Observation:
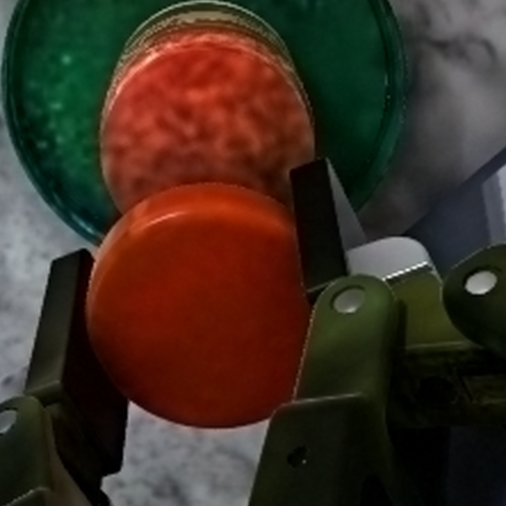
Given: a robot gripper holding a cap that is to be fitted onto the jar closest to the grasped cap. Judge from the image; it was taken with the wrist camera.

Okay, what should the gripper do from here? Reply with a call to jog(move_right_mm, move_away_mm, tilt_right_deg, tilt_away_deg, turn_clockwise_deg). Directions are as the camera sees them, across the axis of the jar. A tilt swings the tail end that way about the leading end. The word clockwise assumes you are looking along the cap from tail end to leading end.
jog(-2.2, -21.3, 1, -7, 0)
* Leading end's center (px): (211,293)
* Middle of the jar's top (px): (207,155)
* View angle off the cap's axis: 31°
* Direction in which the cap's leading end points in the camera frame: [0.07, -0.33, 0.94]
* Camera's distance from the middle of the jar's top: 20.4 cm
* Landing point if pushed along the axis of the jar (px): (213,264)
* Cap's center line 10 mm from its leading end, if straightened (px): (210,319)
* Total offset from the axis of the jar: 21 mm
